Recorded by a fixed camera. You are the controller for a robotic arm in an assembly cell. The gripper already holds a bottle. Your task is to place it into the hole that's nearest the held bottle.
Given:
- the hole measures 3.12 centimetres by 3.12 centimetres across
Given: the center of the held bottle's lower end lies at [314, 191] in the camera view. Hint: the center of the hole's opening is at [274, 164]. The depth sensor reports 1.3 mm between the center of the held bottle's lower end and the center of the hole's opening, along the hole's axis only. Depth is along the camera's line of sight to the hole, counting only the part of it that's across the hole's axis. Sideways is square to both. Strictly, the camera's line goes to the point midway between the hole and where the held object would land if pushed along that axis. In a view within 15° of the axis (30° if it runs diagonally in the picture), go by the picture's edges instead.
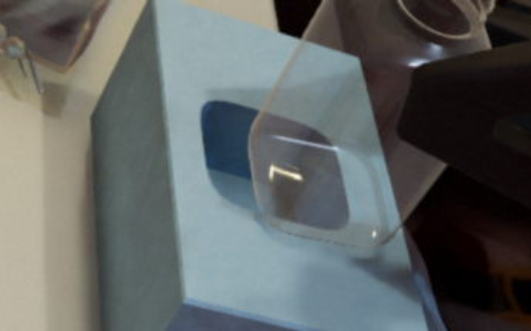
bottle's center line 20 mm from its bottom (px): [361, 120]
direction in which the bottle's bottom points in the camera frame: [-0.32, 0.56, 0.77]
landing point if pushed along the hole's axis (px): [311, 196]
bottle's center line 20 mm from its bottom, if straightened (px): [366, 116]

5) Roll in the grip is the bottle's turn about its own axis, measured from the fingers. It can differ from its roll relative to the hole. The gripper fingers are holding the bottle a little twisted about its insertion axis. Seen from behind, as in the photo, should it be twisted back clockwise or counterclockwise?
Clockwise

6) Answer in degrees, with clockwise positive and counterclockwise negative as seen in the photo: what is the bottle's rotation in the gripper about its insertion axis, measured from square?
-3.5°

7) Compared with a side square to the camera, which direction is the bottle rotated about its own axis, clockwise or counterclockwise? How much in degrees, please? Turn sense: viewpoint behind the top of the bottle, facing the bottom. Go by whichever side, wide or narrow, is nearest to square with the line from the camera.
31.9° counterclockwise

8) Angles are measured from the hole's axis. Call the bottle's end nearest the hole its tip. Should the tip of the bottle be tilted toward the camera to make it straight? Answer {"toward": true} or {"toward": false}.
{"toward": true}

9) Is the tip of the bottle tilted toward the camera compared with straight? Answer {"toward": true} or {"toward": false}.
{"toward": false}

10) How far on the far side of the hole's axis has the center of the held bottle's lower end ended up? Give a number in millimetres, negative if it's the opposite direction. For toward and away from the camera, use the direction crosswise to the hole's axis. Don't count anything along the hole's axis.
-2.5

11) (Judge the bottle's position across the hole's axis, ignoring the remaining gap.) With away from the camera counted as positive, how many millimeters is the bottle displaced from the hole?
-2.5 mm

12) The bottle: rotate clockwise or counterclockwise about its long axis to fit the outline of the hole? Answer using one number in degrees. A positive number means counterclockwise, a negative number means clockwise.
-2.2
